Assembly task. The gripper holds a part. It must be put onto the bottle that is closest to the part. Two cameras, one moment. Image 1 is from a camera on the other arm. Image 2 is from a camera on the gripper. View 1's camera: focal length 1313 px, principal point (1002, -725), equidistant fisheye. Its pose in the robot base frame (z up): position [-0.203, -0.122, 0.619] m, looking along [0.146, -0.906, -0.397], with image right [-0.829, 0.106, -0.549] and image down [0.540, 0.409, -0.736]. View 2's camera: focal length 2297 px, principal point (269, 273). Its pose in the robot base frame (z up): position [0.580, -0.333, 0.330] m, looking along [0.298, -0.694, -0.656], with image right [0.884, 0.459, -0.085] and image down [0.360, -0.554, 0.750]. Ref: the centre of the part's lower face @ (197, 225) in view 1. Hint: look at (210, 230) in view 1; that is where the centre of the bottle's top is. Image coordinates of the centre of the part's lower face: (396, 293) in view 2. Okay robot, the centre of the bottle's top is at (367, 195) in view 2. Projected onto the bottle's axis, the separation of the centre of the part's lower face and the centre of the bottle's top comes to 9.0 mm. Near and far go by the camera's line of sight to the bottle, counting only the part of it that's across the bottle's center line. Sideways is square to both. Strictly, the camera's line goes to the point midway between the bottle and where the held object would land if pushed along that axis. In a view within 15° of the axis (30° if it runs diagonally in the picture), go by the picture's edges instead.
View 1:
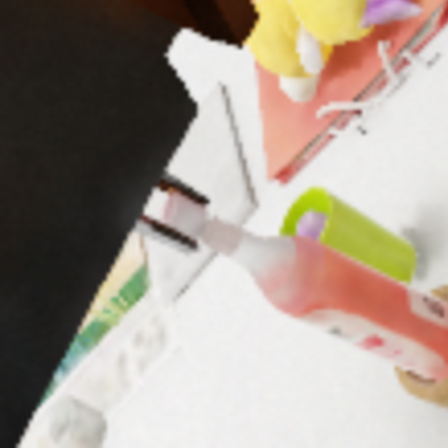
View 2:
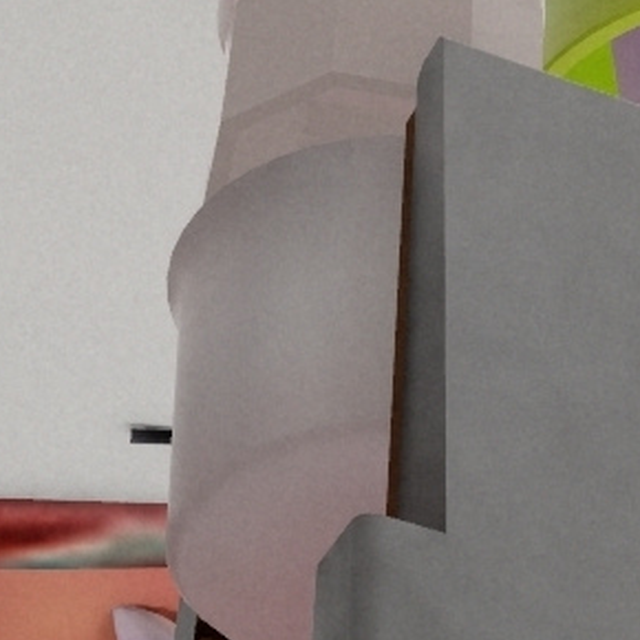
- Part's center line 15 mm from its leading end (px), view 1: (177, 215)
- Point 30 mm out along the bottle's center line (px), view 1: (172, 209)
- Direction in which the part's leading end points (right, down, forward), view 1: [0.60, 0.69, 0.40]
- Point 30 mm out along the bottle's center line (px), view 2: (340, 544)
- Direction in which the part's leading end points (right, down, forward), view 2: [0.02, -0.76, 0.64]
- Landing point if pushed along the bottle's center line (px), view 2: (402, 198)
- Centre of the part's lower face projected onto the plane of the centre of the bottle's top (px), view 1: (208, 231)
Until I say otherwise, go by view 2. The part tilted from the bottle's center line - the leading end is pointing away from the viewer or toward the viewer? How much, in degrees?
1° toward
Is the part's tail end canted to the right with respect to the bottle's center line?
Yes
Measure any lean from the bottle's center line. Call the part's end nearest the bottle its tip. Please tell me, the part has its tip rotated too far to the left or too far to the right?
Too far to the left.
